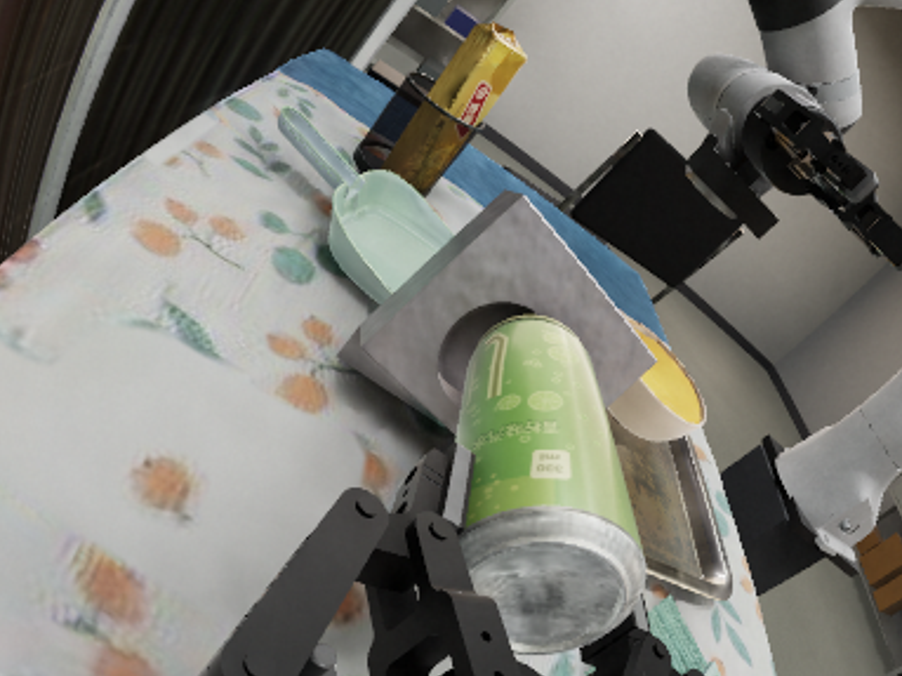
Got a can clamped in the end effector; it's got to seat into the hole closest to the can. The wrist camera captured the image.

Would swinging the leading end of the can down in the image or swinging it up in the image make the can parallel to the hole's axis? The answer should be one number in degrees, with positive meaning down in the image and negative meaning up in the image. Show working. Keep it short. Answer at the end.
Leading end at (529, 369)
50 mm back along its center line: (532, 423)
If it were straight, that would be at (563, 415)
The difference has a component of 6.7 px down in the image
At about 2.25 px/mm, that's 6.7 / 2.25 = 3.0 mm
Its rear end leans asin(3.0 / 50) = 3° that way, so its leading end points up in the image
Final answer: 3
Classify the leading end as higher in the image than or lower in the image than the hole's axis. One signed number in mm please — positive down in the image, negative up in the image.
1.1
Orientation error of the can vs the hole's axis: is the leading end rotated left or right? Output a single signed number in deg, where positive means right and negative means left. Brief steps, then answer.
Leading end at (529, 369)
50 mm back along its center line: (532, 423)
If it were straight, that would be at (563, 415)
The difference has a component of 29.3 px left
At about 2.4 px/mm, that's 29.3 / 2.4 = 12.2 mm
Its rear end leans asin(12.2 / 50) = 14° that way, so its leading end points right
Final answer: 14
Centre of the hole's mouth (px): (498, 362)
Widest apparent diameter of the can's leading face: 116 px
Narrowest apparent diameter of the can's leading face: 105 px
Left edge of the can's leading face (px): (471, 367)
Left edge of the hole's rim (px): (437, 365)
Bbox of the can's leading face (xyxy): [471, 315, 586, 419]
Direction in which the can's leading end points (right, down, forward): [0.10, -0.36, 0.93]
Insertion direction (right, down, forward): [-0.15, -0.30, 0.94]
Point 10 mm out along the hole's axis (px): (503, 369)
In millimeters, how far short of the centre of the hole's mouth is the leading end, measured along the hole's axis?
Can't tell exactly from this far: about 0 to 28 mm. A closer look would help.
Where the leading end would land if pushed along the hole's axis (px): (523, 362)
